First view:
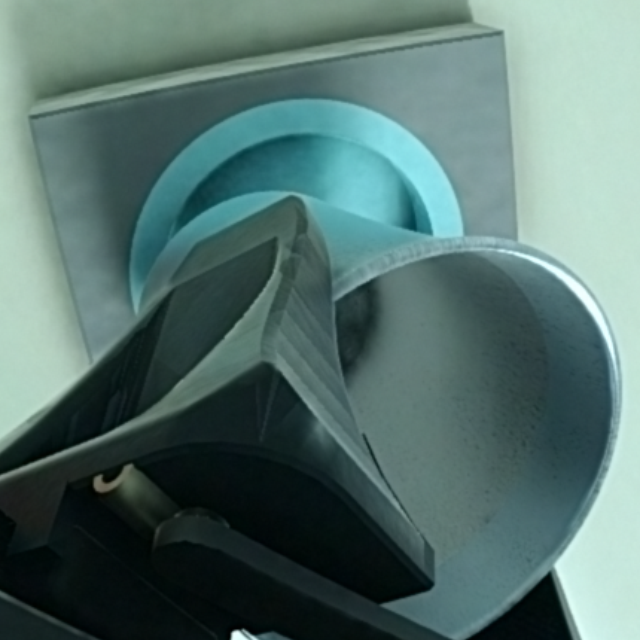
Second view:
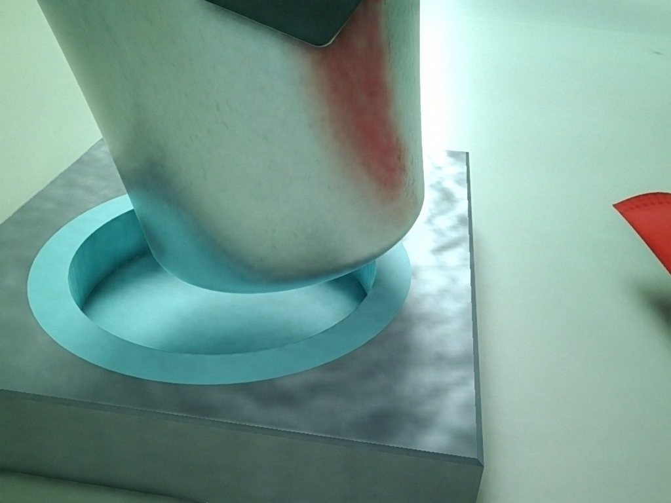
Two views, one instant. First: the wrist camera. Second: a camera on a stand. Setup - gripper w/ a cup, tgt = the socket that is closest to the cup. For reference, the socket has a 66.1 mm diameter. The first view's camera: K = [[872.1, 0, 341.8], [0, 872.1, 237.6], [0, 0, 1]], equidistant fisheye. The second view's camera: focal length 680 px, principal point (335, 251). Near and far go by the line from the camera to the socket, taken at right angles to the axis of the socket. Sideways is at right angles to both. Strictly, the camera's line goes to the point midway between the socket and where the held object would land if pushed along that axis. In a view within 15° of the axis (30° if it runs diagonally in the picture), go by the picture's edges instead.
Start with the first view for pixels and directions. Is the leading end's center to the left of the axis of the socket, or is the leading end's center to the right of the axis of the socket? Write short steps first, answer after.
Leading end at (259, 316), socket at (303, 269)
Gap along the axis ≈ 7.4 mm
Pushed straight in, it lands at (254, 303)
Its miss has a component of 58.9 px to the left
Scale that way ≈ 4.21 px/mm
Offset = 58.9 / 4.21 = 14.0 mm
Final answer: left
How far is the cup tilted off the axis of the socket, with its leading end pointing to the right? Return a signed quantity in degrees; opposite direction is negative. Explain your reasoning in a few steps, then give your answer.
Leading end at (259, 316)
50 mm back along its center line: (356, 406)
If it were straight, that would be at (305, 429)
The difference has a component of 56.2 px to the right
At about 5.54 px/mm, that's 56.2 / 5.54 = 10.1 mm
Its rear end leans asin(10.1 / 50) = 12° that way, so its leading end points to the left
Final answer: -12
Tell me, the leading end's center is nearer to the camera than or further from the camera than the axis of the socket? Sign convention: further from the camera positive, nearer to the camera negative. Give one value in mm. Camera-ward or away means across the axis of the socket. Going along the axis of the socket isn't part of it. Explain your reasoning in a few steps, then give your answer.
The first view: leading end at (259, 316), socket at (303, 269)
The second view: leading end at (289, 222), socket at (226, 257)
Let g be the gap along the axis, d the offset away from the first view's camera, and s the offset to the right in the first view
s ≈ -14.0 mm
In the first view it looks 4.2 mm out along the axis: 0.42 g + 0.91 d + 0.07 s = 4.2
In the second view it looks 7.2 mm out along the axis: 0.85 g + 0.53 d + 0.03 s = 7.2
Solving: g = 7.6 mm, d = 2.2 mm
Final answer: +2.2
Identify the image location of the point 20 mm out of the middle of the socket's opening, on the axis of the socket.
(322, 303)
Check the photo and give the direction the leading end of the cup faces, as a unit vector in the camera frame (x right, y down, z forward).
[-0.43, -0.25, 0.87]
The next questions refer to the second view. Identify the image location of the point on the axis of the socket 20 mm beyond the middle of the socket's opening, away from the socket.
(223, 175)
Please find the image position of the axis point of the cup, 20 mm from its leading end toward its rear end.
(271, 138)
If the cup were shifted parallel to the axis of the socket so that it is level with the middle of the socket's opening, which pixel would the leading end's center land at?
(289, 250)
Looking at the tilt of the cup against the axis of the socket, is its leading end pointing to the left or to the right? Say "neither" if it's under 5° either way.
right
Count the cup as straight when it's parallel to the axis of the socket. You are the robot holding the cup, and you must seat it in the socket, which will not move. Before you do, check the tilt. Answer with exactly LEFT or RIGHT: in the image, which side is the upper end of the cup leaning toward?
LEFT
